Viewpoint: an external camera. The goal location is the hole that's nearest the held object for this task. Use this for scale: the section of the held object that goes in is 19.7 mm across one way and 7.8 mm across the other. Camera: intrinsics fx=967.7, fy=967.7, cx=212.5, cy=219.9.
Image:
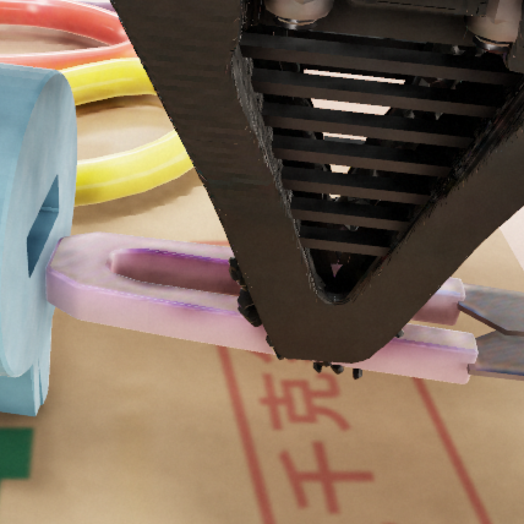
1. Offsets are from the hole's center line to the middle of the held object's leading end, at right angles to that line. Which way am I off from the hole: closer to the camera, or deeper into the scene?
Deeper into the scene.
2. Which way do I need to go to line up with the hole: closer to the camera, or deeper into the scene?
Closer to the camera.
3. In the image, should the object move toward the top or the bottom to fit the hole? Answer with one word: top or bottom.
top
